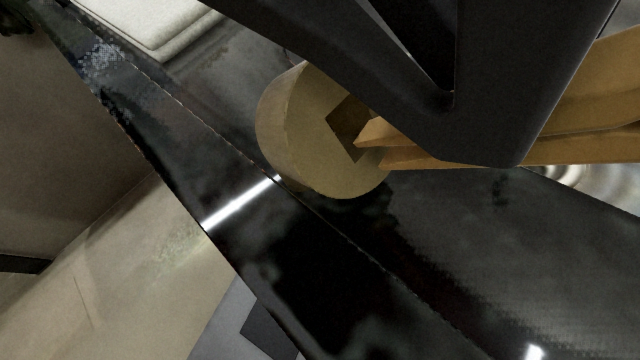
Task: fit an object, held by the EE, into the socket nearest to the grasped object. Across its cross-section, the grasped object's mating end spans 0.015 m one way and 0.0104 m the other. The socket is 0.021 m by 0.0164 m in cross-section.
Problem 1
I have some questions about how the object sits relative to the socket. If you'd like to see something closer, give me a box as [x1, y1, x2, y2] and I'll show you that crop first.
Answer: [260, 70, 450, 260]
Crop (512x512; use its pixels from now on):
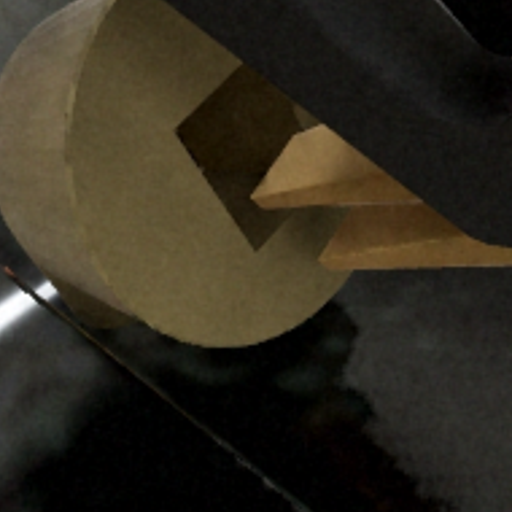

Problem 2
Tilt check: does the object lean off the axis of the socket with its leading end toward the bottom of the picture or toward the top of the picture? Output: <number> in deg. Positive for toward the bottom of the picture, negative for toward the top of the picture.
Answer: 9.8

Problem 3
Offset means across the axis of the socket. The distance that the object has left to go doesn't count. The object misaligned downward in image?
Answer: Yes

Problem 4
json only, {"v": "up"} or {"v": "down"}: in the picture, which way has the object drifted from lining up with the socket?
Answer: {"v": "down"}

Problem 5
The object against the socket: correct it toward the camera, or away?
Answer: toward the camera

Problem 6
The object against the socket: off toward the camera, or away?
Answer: away

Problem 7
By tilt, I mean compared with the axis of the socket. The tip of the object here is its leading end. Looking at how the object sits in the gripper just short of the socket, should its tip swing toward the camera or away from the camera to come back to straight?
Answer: Its tip should swing 9.4° toward the camera.

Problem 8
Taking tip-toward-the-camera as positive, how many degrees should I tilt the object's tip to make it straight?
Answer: 9.4 degrees

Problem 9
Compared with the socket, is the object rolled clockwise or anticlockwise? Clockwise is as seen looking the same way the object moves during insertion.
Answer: Anticlockwise

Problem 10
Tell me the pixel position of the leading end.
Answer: [311, 203]

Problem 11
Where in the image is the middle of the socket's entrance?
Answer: [257, 154]

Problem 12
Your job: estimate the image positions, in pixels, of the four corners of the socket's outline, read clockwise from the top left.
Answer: [172, 130], [258, 47], [328, 174], [255, 253]

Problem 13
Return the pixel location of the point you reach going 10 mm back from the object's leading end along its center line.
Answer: [362, 194]

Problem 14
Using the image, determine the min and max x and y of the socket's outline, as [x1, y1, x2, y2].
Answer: [172, 47, 328, 253]

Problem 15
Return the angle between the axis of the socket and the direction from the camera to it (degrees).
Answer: 38.0

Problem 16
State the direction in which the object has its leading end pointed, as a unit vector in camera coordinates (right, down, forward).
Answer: [-0.34, -0.04, 0.94]

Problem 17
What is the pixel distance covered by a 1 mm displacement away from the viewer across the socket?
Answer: 6.0

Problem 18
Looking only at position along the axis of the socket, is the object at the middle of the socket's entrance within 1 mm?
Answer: No

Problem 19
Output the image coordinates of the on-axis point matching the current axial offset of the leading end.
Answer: [286, 154]

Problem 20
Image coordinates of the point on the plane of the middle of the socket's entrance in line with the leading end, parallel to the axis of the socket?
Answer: [282, 200]

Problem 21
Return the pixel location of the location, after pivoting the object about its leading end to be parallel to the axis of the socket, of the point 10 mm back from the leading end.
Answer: [371, 209]
